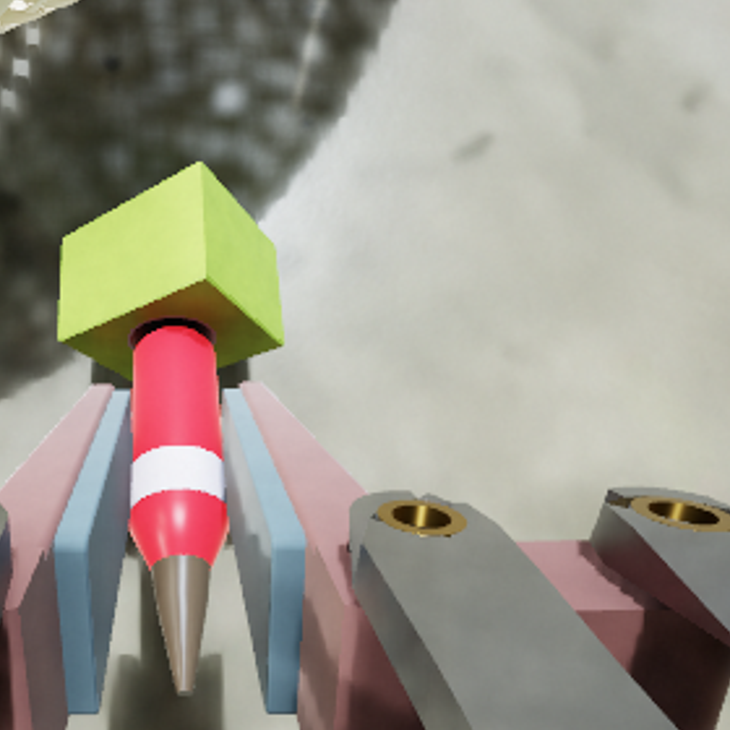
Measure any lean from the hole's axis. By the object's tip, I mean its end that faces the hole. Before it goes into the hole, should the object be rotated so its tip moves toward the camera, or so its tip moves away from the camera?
It should be rotated so its tip moves toward the camera.
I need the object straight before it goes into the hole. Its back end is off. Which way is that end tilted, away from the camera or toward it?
Toward the camera.
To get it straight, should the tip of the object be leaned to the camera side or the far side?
Lean it 18° to the camera side.
